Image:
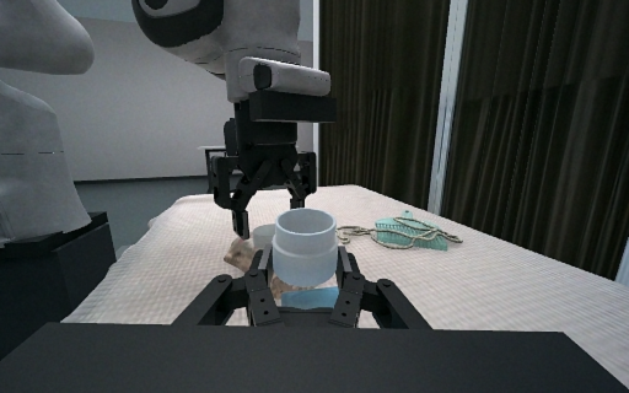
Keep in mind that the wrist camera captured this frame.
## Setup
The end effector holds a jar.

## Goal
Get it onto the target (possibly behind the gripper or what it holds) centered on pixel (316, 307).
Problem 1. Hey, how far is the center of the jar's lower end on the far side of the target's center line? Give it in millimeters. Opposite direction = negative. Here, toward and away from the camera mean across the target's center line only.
12

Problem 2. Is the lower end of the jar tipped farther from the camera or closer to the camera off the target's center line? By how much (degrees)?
8° farther
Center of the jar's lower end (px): (305,266)
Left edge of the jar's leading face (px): (273,265)
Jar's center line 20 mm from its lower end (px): (305,244)
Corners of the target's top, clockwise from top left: (281,292), (338,285), (358,324), (286,335)
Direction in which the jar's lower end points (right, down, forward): [-0.03, 0.93, 0.36]
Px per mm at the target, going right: 1.3
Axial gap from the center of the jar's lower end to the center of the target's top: 28 mm
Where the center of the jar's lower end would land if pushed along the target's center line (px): (305,297)
